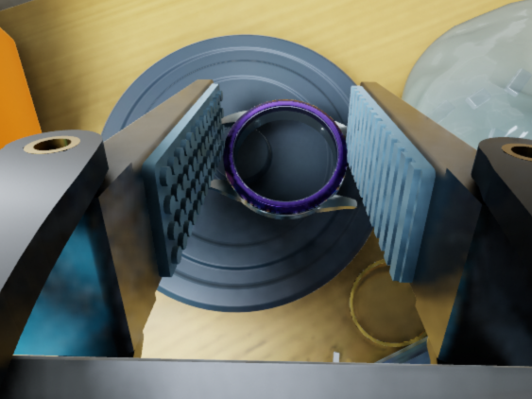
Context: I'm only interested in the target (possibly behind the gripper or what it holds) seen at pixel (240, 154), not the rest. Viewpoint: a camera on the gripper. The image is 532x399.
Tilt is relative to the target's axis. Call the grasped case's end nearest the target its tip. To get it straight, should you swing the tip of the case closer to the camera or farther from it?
farther

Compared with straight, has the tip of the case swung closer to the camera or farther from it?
closer

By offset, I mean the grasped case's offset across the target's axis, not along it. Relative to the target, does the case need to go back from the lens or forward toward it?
Back from the lens, 12.2 mm.

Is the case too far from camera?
No

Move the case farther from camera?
Yes

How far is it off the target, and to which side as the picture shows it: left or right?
15.3 mm to the right

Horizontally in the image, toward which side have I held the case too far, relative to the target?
The right.
